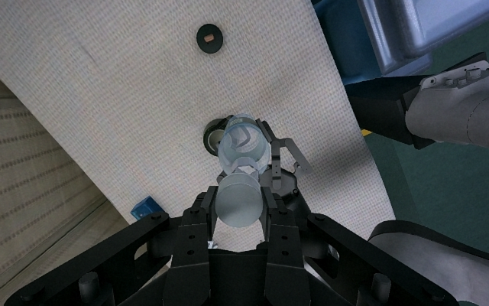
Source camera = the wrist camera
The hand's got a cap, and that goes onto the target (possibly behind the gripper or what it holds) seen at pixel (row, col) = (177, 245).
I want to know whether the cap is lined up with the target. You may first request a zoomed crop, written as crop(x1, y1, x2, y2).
crop(190, 160, 290, 260)
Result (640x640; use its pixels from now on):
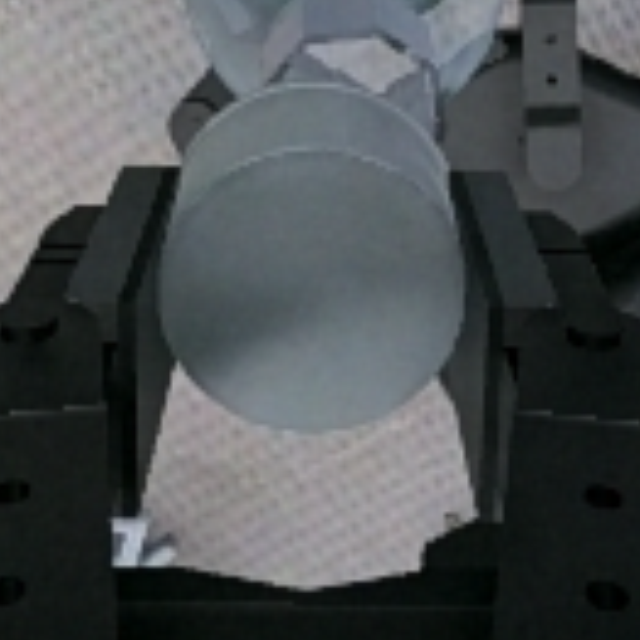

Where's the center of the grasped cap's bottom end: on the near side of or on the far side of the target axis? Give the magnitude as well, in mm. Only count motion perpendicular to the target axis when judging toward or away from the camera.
0.4 mm to the near side

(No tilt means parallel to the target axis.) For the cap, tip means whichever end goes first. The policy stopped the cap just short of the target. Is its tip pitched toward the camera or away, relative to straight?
Its tip is pitched away from the camera.

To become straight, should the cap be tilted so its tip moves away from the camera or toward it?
It should be tilted so its tip moves toward the camera.

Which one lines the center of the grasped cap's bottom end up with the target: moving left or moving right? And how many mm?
5.4 mm right

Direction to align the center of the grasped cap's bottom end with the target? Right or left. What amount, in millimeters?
5.4 mm right

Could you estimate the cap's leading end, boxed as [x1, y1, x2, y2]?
[169, 77, 456, 348]

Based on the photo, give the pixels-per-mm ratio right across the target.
7.2

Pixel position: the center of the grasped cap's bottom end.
[313, 215]

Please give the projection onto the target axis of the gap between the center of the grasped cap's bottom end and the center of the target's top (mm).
28.2

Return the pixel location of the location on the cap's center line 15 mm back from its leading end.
[312, 269]

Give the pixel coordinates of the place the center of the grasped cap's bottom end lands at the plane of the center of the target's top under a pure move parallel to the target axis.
[314, 114]

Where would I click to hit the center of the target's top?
[353, 115]

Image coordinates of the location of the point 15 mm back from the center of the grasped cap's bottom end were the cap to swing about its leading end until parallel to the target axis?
[312, 286]
